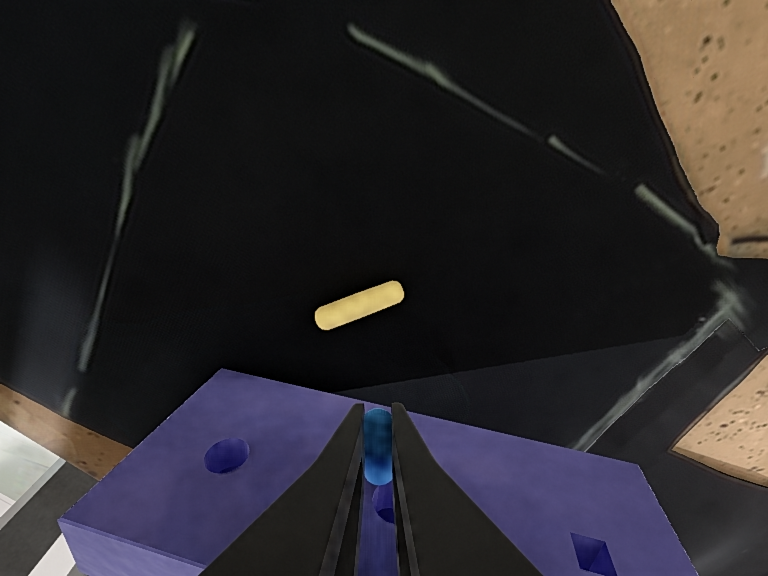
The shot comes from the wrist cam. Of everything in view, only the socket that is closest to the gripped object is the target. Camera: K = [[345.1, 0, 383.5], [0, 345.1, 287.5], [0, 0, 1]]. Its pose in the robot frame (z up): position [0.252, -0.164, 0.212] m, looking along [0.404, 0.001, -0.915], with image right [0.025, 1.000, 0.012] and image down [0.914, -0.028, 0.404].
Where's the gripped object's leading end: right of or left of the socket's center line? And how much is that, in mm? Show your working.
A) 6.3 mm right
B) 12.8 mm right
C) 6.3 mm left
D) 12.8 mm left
Leading end at [379, 474], socket at [395, 500]
Gap along the axis ≈ 10.8 mm
Pushed straight in, it lands at [376, 496]
Its miss has a component of 18.9 px left
Scale that way ≈ 3.01 px/mm
Offset = 18.9 / 3.01 = 6.3 mm
Final answer: C
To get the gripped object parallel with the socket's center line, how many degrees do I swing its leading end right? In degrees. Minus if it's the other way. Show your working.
Leading end at [379, 474]
20 mm back along its center line: [377, 428]
If it were straight, that would be at [386, 428]
The difference has a component of 8.2 px left
At about 3.34 px/mm, that's 8.2 / 3.34 = 2.5 mm
Its rear end leans asin(2.5 / 20) = 7° that way, so its leading end points right
Final answer: -7
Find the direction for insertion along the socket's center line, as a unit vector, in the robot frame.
[0.99, -0.13, 0.00]
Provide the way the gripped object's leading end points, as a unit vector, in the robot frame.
[1.00, 0.00, -0.02]
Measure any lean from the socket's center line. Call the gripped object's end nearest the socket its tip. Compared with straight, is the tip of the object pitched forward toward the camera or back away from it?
The tip is pitched back away from the camera.
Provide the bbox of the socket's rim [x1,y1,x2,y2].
[372, 479, 418, 524]
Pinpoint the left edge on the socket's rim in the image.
[372, 495]
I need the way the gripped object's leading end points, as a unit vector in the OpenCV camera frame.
[0.03, 0.91, 0.42]
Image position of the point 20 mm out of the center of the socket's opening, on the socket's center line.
[402, 458]
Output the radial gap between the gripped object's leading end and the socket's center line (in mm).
6.3 mm
